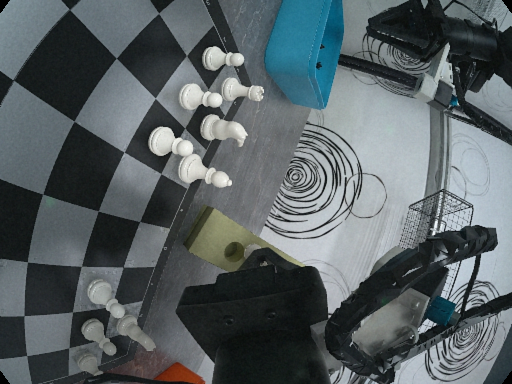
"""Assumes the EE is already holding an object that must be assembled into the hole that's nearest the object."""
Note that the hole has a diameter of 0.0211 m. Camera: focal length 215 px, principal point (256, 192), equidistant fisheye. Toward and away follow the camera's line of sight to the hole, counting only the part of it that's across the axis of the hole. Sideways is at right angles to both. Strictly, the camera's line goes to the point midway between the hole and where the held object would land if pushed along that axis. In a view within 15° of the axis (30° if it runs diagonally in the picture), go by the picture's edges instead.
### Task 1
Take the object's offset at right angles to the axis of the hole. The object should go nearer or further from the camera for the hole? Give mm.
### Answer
Nearer, 12 mm.
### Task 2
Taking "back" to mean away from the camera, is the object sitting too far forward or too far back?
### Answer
too far back
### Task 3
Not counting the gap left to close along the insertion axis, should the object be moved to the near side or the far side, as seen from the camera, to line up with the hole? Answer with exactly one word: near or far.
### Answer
near
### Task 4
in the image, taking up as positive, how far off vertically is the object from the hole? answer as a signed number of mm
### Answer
+9 mm
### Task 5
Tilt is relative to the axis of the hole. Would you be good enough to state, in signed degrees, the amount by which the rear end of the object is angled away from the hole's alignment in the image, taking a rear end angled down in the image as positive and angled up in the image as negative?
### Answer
+4°
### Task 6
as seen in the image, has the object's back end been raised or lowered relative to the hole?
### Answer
it's been lowered.
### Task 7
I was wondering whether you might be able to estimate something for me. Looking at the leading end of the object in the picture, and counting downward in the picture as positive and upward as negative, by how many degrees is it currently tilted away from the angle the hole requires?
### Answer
-4°
